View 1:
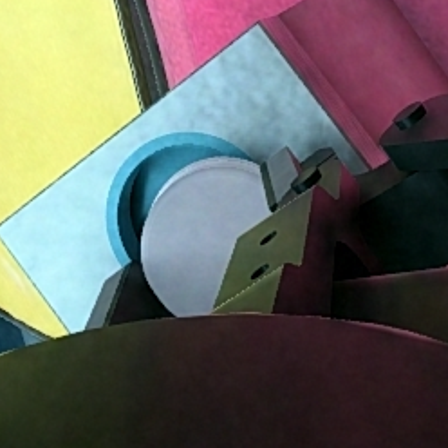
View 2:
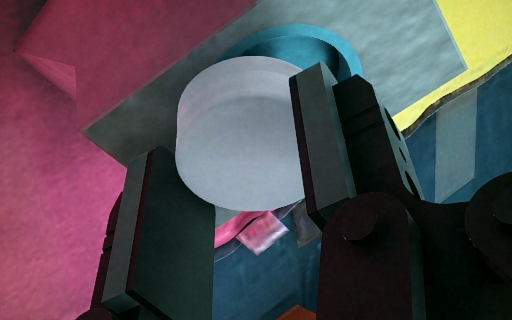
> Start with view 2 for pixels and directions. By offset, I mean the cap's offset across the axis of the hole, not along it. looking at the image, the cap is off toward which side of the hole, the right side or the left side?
the left side

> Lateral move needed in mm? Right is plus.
7.7 mm

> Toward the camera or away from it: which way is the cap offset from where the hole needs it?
Toward

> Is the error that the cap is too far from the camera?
No

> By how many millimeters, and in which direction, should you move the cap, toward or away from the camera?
4.1 mm away from the camera

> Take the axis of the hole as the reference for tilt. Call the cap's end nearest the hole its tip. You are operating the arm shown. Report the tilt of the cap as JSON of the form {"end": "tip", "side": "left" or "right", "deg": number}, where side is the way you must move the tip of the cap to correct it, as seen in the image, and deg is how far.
{"end": "tip", "side": "left", "deg": 12}

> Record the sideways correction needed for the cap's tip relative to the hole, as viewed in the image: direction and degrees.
Left, 12°

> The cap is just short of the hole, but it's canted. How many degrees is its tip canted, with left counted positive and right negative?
-12°
